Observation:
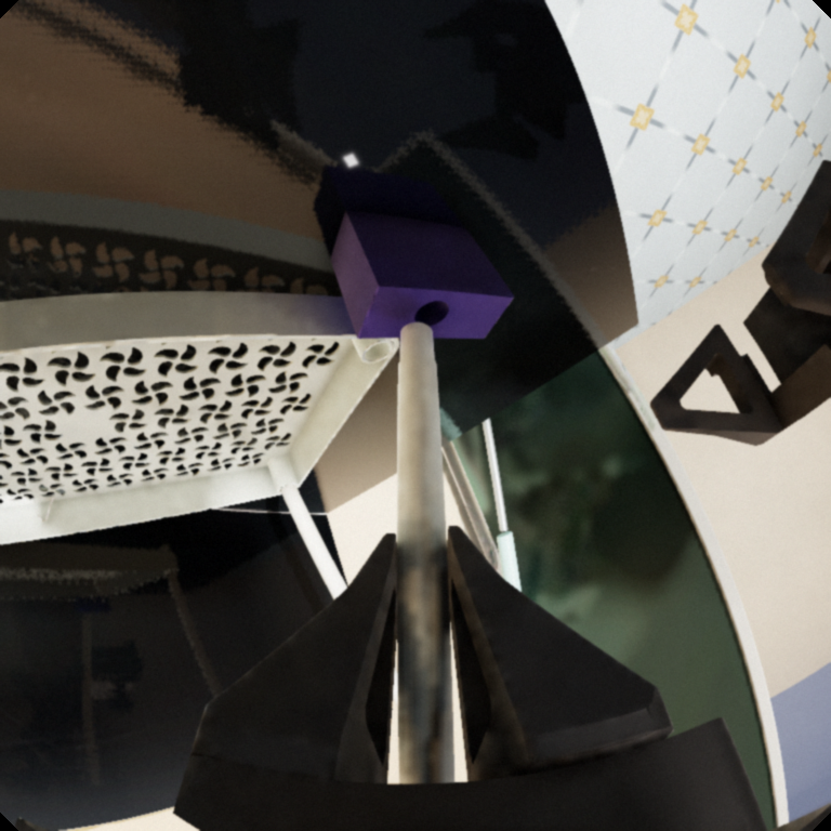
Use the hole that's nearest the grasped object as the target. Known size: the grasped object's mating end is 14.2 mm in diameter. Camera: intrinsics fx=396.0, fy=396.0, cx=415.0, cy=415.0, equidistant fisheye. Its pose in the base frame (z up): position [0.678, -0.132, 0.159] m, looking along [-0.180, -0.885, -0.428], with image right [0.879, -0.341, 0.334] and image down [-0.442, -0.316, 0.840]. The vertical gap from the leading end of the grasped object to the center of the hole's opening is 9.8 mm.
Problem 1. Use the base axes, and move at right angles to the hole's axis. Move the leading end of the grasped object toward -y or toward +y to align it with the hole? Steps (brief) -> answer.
Move to the right ≈ 8.9 mm, along [1.00, -0.07, 0.00]
Move away from the viewer ≈ 6.4 mm, along [-0.07, -1.00, 0.00]
y: 8.9 × -0.07 + 6.4 × -1.0 = -7.0 mm
Answer: -y

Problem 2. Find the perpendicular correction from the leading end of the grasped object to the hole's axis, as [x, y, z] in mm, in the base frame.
[8.4, -7.0, 0.0]

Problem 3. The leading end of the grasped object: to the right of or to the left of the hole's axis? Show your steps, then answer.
Leading end at (416,331), hole at (431,314)
Gap along the axis ≈ 9.8 mm
Pushed straight in, it lands at (408,314)
Its miss has a component of 21.2 px to the left
Scale that way ≈ 2.39 px/mm
Offset = 21.2 / 2.39 = 8.9 mm
Answer: Left

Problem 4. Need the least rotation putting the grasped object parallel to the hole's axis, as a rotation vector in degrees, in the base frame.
[11, 16, 0]

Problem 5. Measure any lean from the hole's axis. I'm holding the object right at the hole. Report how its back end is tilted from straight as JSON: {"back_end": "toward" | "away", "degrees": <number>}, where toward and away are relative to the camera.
{"back_end": "toward", "degrees": 10}

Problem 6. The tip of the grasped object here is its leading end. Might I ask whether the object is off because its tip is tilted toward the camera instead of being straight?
No

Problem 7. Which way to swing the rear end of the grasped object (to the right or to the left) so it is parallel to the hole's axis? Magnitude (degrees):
16° right

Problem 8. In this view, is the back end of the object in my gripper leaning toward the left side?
Yes

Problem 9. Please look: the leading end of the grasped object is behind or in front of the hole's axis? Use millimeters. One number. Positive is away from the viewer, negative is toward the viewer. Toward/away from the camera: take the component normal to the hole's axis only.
-6.4

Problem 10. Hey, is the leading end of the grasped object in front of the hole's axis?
Yes
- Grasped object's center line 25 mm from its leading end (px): (417,382)
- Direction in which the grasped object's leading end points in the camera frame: [-0.02, -0.86, 0.52]
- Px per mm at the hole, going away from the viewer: 1.4
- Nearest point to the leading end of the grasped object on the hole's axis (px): (440,330)
